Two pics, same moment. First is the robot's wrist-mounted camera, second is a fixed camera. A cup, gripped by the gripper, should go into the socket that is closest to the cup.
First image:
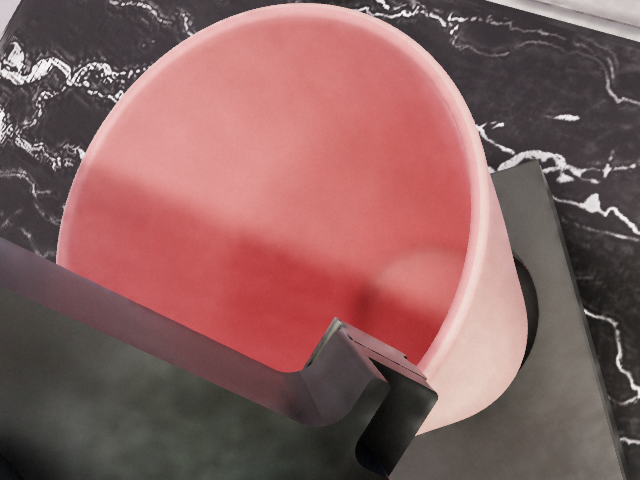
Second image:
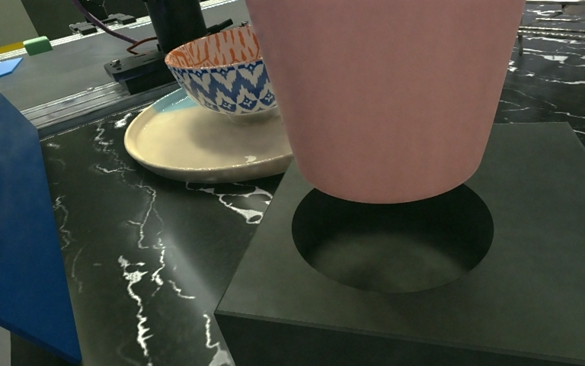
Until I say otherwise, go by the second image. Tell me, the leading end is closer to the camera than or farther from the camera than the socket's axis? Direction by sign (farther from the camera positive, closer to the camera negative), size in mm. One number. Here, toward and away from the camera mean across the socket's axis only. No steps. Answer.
+10
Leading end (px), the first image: [435, 329]
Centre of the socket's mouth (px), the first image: [443, 312]
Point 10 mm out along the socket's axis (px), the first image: [435, 307]
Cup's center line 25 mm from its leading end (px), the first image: [413, 317]
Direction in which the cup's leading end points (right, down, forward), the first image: [0.40, 0.26, 0.88]
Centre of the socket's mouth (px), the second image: [386, 216]
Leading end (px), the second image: [384, 151]
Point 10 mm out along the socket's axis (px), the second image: [385, 192]
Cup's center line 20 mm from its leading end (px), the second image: [382, 96]
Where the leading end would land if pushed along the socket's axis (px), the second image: [386, 199]
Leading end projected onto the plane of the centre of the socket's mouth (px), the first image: [450, 338]

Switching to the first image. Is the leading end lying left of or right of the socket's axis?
Right

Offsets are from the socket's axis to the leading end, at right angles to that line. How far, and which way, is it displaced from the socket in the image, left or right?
2 mm right

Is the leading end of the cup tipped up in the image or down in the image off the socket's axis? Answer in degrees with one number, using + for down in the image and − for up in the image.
0
